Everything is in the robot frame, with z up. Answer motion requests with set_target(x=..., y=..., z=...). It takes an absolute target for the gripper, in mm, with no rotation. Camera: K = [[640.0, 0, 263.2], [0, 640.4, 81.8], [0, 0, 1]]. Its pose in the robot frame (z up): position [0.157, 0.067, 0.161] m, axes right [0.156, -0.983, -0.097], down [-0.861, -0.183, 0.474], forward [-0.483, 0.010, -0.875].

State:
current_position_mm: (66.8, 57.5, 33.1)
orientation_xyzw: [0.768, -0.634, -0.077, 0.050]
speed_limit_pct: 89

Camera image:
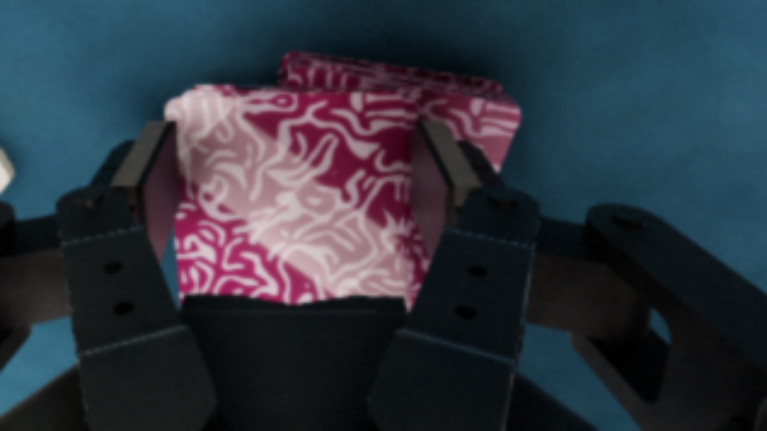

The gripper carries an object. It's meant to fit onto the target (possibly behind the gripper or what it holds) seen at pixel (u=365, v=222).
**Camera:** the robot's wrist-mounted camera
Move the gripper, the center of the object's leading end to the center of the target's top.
set_target(x=69.6, y=40.4, z=20.3)
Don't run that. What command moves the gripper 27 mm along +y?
set_target(x=66.8, y=84.5, z=33.1)
